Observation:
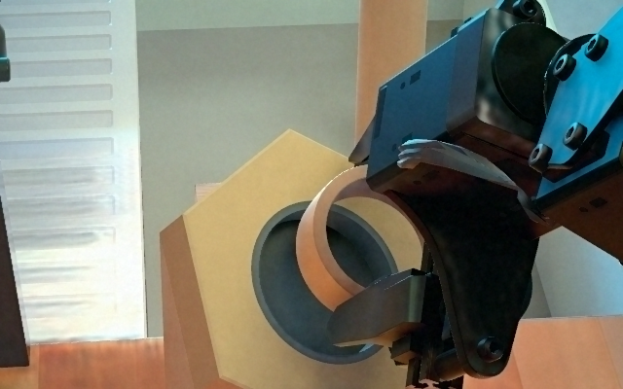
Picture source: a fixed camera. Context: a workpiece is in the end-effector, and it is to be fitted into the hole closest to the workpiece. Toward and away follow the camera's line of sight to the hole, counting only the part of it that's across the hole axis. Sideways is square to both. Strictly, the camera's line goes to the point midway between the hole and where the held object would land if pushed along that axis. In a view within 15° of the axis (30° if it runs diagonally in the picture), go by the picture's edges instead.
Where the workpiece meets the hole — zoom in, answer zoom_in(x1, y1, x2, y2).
zoom_in(190, 50, 480, 340)
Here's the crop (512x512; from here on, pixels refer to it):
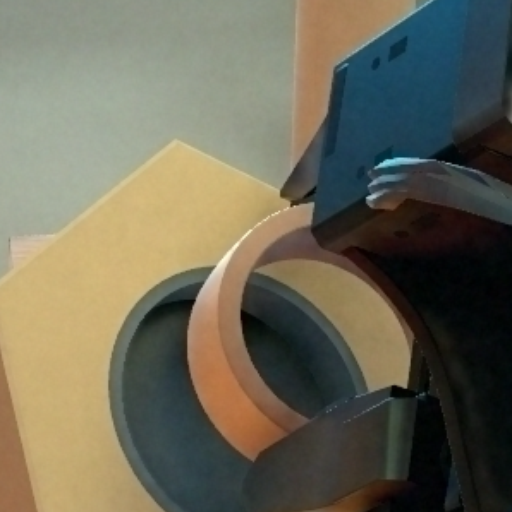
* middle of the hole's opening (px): x=244, y=408
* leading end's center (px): x=311, y=359
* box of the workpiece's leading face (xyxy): [186, 236, 434, 485]
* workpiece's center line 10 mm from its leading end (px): x=333, y=337
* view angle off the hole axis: 35°
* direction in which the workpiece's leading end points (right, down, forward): [-0.31, 0.35, 0.88]
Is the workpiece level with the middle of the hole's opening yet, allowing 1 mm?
no
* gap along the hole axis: 10 mm
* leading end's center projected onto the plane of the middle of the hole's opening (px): x=281, y=378
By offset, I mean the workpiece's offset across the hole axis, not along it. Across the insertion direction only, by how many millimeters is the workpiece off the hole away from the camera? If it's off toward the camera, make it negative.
+9 mm
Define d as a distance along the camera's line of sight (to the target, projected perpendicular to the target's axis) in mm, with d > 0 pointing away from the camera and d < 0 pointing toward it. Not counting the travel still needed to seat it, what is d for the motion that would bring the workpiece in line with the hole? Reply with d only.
-9
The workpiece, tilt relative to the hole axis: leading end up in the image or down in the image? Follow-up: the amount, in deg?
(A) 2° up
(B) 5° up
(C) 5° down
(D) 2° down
C
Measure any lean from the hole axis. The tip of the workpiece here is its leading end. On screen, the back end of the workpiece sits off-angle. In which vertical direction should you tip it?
Down
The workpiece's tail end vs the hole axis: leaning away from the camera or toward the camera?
toward
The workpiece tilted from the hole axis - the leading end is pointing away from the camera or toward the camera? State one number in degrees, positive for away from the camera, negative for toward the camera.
9
